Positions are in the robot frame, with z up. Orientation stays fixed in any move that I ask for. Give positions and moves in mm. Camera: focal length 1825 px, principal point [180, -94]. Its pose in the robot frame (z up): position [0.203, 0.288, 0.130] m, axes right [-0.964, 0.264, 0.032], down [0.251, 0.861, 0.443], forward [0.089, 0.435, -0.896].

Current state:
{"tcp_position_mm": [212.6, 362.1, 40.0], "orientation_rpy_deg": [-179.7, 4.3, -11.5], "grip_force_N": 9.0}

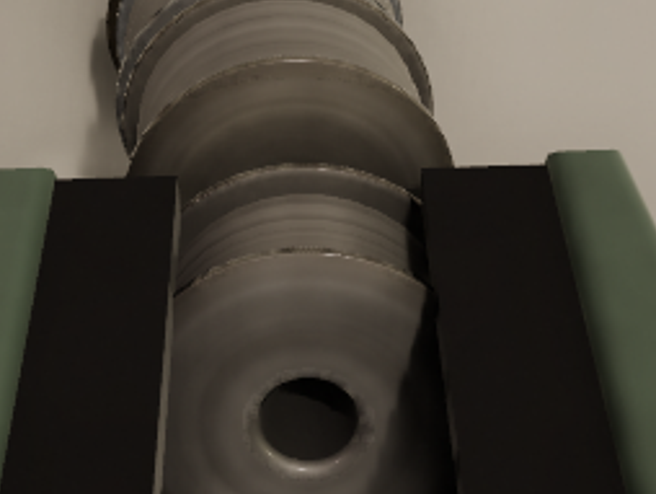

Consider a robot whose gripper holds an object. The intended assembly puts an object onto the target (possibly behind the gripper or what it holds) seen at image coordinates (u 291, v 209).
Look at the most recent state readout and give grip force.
9.0 N

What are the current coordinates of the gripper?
[212.6, 362.1, 40.0]

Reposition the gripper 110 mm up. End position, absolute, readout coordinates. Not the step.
[212.6, 362.1, 150.0]
